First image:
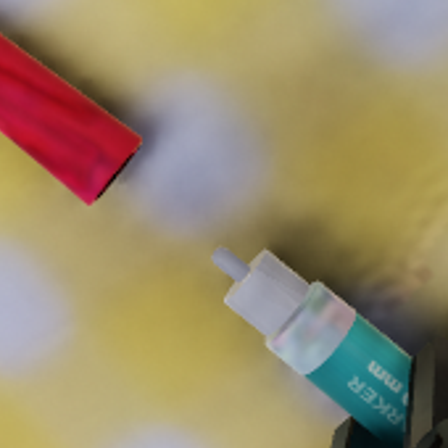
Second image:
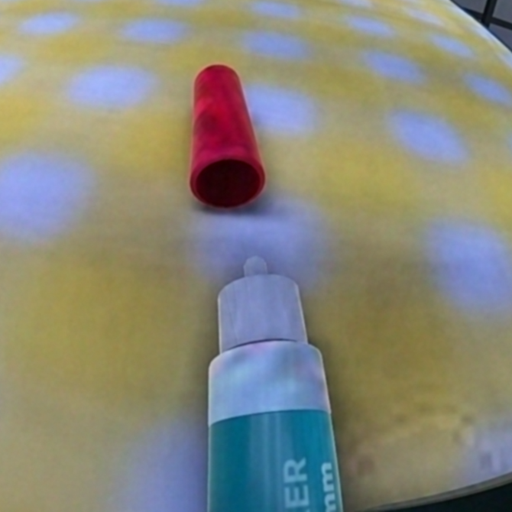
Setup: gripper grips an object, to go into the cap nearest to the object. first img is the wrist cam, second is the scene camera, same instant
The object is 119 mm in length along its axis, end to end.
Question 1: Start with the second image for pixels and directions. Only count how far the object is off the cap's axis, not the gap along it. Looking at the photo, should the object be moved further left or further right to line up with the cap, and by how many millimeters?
Further left, 3.2 mm

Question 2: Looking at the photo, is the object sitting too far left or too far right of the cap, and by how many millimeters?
Too far right, 3.2 mm

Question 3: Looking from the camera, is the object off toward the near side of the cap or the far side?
Near side

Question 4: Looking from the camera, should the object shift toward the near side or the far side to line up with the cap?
Far side

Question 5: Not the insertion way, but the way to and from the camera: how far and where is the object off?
4.3 mm too close to the camera
